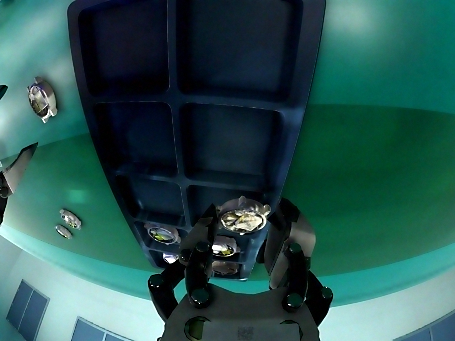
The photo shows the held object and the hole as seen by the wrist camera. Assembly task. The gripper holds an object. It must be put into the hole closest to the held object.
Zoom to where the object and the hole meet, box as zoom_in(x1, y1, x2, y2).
zoom_in(170, 110, 400, 340)
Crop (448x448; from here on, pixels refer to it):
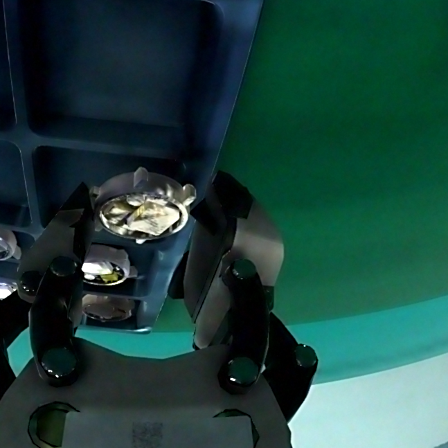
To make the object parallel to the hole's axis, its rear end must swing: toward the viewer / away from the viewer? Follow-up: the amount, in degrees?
toward, 5°
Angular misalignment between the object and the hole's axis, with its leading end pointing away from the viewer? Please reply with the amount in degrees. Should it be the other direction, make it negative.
-5
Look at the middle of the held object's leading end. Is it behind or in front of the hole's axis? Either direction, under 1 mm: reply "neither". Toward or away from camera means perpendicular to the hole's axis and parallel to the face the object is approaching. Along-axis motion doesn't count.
in front
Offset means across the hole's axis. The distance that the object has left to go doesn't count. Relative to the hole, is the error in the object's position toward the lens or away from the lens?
Toward the lens
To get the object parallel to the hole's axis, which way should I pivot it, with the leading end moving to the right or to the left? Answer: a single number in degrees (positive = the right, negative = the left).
1
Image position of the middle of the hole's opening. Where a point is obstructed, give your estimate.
(105, 201)
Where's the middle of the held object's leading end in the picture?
(142, 197)
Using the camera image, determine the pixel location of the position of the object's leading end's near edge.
(147, 169)
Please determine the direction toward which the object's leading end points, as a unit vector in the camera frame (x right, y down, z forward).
[0.08, -0.70, 0.71]
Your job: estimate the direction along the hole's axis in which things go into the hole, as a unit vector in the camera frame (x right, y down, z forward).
[0.10, -0.63, 0.77]
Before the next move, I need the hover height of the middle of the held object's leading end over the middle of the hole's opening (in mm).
9.8 mm
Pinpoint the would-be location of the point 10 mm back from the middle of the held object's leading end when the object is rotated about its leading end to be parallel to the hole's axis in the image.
(140, 217)
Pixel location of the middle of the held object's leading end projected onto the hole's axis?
(103, 219)
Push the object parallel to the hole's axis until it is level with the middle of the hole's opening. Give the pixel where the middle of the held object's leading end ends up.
(143, 179)
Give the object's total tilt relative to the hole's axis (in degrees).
5°
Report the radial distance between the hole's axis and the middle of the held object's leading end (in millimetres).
23.3 mm
